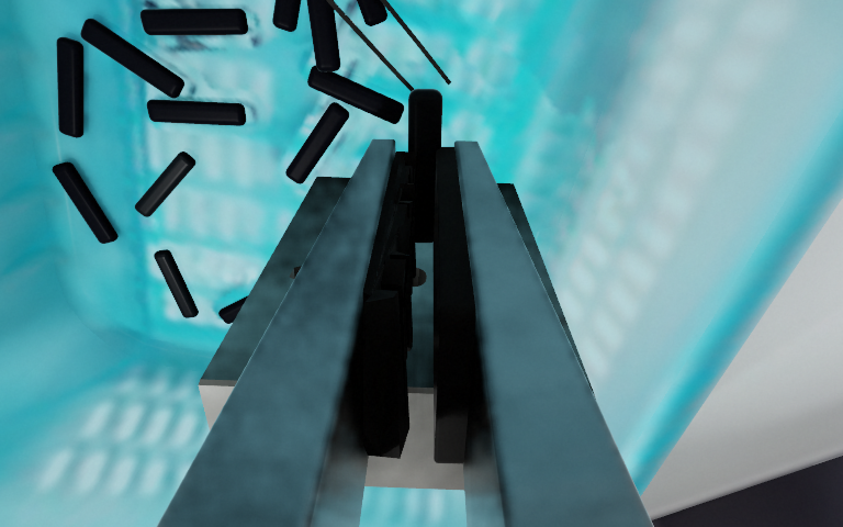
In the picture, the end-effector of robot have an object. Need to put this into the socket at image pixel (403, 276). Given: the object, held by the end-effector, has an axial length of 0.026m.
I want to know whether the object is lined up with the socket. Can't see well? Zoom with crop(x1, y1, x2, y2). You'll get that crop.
crop(220, 0, 600, 380)
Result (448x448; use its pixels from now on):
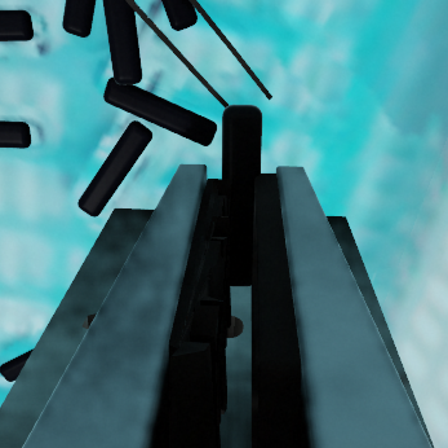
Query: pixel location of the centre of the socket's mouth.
(216, 326)
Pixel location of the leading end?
(239, 284)
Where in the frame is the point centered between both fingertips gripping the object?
(240, 234)
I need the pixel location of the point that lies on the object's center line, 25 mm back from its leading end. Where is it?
(242, 114)
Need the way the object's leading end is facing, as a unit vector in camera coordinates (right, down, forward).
[-0.02, 0.86, 0.50]
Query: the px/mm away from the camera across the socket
3.0
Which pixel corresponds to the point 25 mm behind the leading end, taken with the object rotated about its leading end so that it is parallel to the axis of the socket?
(245, 114)
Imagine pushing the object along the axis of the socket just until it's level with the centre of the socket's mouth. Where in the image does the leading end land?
(236, 349)
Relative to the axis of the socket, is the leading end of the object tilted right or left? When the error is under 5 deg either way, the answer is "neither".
neither
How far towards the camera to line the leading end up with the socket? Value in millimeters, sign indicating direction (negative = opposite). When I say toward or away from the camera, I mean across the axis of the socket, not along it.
-7
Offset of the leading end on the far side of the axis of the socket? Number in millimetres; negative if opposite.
-7
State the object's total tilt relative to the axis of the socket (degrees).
1 deg
